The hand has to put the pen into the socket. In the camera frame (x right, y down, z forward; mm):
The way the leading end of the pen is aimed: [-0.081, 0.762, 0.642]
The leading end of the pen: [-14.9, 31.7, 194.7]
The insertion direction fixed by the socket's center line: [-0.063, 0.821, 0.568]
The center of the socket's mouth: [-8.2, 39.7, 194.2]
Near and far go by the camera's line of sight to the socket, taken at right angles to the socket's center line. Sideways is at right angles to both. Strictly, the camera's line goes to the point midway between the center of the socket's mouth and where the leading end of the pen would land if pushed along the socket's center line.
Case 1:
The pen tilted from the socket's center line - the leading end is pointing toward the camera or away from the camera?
Away
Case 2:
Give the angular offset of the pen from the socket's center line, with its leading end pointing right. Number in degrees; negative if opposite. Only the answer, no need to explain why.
-1
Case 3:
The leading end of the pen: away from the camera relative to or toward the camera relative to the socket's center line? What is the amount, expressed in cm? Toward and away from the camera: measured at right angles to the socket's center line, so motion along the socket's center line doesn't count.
Away, 0.51 cm
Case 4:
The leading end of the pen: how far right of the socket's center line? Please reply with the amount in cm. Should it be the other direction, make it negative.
-0.70
